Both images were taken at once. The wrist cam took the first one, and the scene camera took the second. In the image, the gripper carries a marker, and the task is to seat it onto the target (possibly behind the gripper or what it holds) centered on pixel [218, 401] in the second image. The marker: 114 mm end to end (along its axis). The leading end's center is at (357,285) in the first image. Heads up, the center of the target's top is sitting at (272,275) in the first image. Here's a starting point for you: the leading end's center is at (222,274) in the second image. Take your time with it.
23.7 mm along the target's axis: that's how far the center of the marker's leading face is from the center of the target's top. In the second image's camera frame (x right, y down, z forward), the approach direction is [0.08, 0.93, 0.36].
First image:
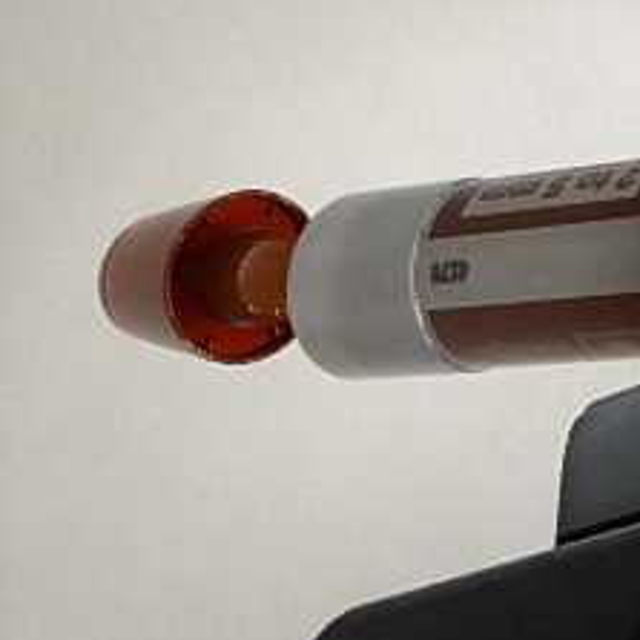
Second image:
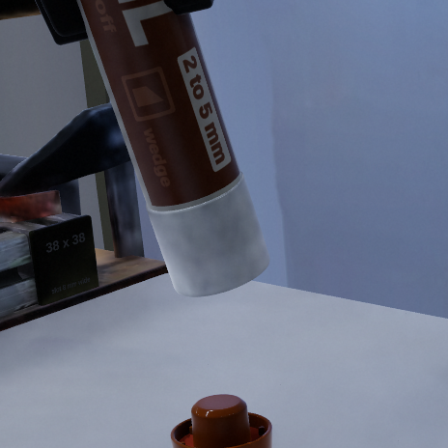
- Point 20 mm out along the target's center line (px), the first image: (366,275)
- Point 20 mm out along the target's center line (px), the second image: (208,297)
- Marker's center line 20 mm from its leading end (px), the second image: (188,171)
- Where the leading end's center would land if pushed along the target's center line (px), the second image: (234,398)
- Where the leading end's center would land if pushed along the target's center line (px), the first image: (244,284)

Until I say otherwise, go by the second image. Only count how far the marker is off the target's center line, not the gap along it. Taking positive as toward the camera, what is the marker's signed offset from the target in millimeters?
-1.2 mm

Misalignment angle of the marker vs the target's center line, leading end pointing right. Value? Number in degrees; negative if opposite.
12

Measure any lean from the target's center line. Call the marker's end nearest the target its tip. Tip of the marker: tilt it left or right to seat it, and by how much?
Left by 12°

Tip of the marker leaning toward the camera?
No

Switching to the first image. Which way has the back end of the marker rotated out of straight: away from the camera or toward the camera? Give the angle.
Away from the camera, 13°

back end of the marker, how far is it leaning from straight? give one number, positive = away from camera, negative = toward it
+13°
